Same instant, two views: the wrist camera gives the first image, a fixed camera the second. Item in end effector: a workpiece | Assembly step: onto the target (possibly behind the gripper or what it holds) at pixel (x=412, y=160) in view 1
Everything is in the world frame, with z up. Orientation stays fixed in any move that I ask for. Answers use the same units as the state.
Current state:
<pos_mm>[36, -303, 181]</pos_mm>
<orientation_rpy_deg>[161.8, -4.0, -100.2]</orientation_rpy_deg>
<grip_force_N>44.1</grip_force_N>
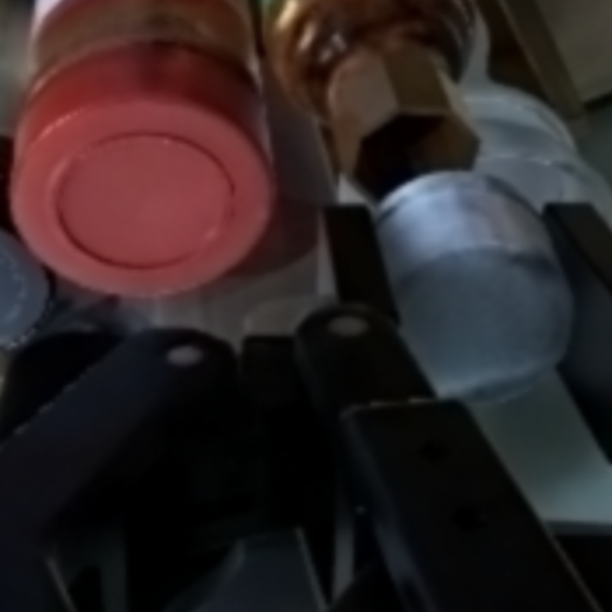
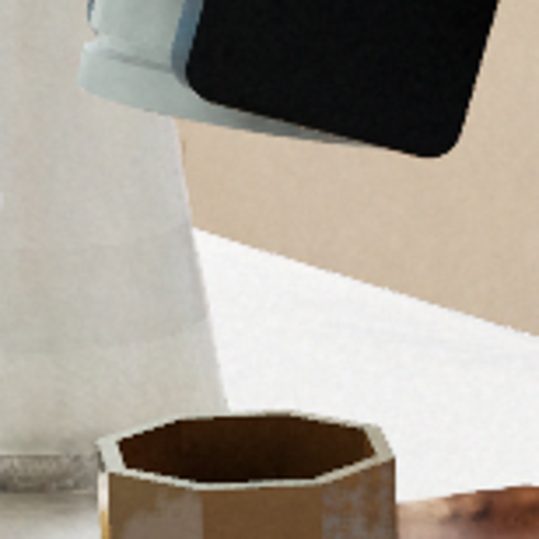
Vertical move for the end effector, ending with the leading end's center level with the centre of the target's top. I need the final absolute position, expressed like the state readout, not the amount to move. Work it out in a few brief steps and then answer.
Now at [36, -303, 181]
Move by [0, 0, -26]
x: 36 + 0 = 36
y: -303 + 0 = -303
z: 181 - 26 = 155
So: [36, -303, 155]
